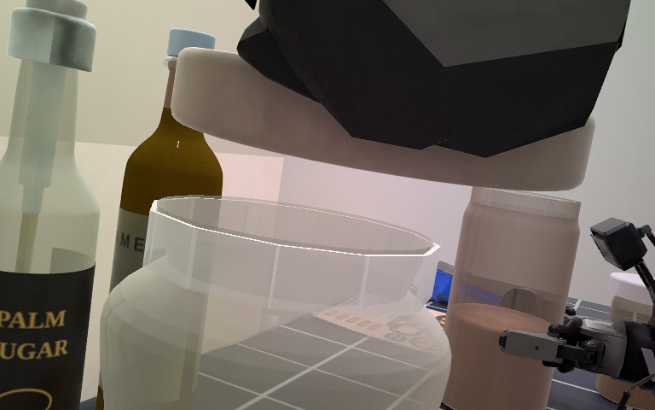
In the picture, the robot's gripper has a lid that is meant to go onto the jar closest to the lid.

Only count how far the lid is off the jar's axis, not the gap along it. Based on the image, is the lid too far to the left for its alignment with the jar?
No
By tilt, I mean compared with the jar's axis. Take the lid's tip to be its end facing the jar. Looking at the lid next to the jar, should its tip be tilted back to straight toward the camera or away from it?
Its tip should be tilted back toward the camera.
